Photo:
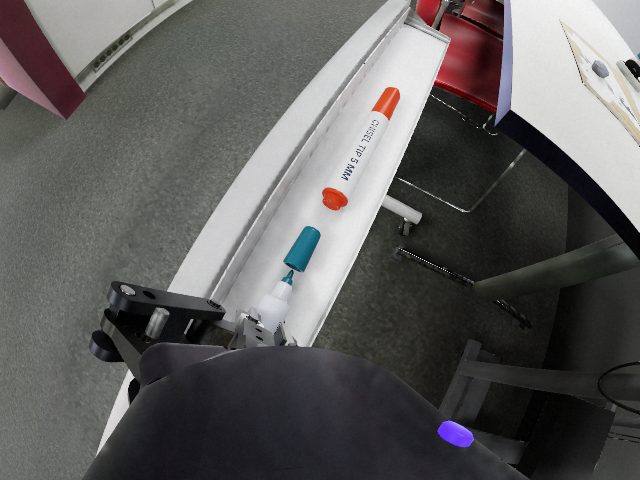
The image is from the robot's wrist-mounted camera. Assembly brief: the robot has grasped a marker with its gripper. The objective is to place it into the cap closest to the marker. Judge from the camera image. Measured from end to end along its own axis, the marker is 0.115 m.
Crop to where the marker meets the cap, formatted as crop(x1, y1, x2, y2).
crop(260, 220, 360, 320)
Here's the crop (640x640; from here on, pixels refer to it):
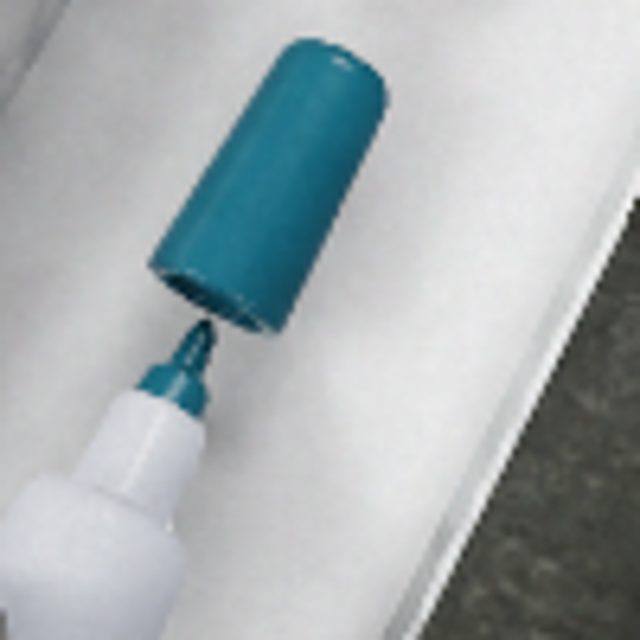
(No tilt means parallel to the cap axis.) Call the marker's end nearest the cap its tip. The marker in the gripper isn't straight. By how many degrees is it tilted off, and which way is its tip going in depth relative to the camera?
14°, tip away from the camera
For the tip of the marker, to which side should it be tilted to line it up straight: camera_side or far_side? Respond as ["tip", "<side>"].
["tip", "camera_side"]
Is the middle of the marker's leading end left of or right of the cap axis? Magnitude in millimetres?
Right, 0.7 mm
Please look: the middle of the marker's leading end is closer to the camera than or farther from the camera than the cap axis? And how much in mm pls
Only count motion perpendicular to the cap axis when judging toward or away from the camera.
Unclear from this view: probably between 7.0 mm closer and 11.0 mm farther. A closer look or another angle would help.
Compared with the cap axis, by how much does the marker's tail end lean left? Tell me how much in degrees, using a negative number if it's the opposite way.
-2
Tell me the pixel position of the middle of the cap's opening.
(211, 303)
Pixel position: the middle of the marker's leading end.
(211, 316)
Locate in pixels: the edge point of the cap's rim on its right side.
(260, 329)
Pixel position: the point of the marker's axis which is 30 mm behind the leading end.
(87, 568)
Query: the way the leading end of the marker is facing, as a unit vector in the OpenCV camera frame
[0.37, -0.78, 0.50]
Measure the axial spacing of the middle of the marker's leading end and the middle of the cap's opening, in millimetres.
1.2 mm
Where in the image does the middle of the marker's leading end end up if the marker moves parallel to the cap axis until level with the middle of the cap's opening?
(217, 306)
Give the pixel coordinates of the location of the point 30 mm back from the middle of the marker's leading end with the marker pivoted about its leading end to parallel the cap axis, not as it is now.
(73, 570)
